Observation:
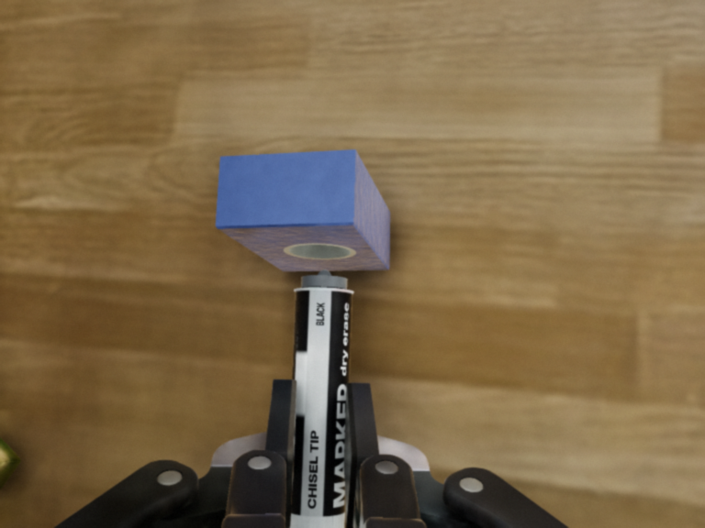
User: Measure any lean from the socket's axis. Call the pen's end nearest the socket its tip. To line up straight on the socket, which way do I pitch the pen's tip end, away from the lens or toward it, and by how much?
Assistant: Away from the lens, 4°

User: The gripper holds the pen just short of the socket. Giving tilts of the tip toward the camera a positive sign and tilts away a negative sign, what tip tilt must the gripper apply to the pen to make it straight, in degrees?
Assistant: -4°

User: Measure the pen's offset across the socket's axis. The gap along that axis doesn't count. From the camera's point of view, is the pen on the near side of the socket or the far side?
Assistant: The near side.

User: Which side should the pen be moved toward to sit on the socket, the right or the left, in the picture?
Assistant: left

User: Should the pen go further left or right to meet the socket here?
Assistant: left
